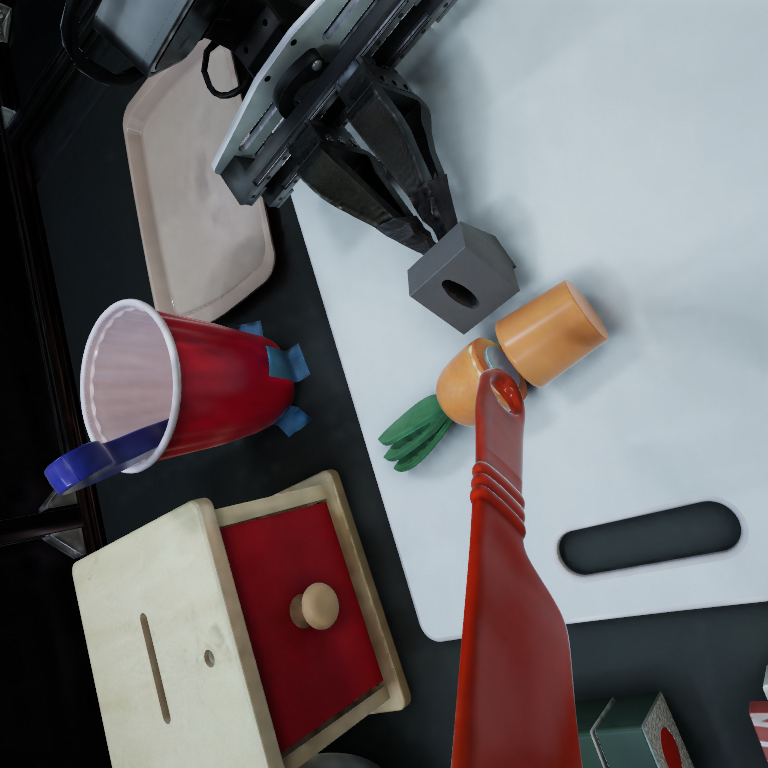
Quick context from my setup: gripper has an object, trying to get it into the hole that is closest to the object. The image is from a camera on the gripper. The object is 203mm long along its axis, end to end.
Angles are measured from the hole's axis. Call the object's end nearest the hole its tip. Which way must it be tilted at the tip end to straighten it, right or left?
left

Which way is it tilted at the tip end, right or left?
right

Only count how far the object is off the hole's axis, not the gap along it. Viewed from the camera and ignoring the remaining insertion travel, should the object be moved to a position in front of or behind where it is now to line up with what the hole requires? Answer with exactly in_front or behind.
behind

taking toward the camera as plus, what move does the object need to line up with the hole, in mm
-10 mm

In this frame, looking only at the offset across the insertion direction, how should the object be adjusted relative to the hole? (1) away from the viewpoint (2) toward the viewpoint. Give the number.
1

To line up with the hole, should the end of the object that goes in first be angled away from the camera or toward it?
toward

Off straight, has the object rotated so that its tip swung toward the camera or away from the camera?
Away from the camera

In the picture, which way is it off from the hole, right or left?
right

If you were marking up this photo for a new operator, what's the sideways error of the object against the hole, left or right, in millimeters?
Right, 10 mm
